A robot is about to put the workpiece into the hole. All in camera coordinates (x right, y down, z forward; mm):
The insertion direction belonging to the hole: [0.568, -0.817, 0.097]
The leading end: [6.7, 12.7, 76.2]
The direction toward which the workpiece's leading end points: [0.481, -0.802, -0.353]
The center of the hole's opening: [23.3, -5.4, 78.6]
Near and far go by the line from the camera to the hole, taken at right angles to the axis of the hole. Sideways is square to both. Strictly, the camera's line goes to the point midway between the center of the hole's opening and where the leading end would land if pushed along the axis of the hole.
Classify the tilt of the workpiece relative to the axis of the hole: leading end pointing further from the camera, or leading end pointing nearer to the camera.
nearer

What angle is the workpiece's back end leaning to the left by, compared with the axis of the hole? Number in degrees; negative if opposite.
1

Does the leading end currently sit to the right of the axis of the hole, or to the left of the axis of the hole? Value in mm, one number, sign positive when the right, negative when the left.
-3.2
